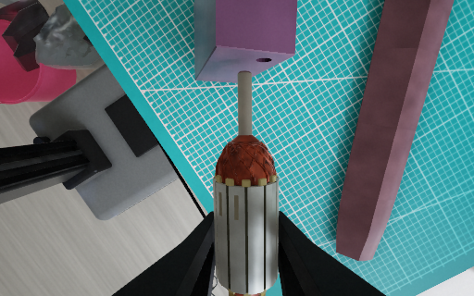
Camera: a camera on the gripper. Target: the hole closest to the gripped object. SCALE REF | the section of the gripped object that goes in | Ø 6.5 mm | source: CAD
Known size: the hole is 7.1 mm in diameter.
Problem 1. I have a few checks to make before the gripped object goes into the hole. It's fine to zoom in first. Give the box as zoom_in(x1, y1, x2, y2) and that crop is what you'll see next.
zoom_in(180, 30, 300, 150)
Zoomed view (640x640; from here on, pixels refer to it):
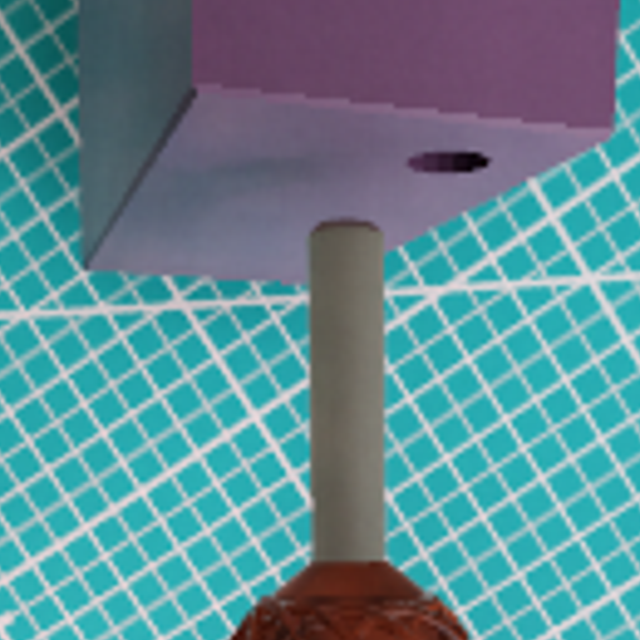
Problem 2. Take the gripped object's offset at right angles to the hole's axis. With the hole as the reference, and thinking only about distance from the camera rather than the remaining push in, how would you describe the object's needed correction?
Further from the camera
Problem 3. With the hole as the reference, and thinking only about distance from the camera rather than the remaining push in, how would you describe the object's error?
Closer to the camera than the target
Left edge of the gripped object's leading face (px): x=306, y=227
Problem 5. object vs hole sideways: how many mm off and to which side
8.6 mm, left
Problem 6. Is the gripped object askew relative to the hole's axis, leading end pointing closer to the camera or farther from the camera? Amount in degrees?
Farther, 1 degree
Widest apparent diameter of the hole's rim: 84 px
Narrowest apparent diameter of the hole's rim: 23 px
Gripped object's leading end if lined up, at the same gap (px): x=445, y=232
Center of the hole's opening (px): x=447, y=162
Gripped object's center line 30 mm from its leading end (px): x=349, y=577
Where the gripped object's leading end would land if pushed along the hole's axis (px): x=346, y=154
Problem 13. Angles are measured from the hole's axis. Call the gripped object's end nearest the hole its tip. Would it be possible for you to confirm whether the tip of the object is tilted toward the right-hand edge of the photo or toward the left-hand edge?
It is tilted toward the left-hand edge.
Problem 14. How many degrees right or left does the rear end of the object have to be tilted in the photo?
2° left.
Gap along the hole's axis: 5.8 mm
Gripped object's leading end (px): x=345, y=225
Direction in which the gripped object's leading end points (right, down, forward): [-0.02, -0.99, -0.12]
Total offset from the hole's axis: 9.0 mm
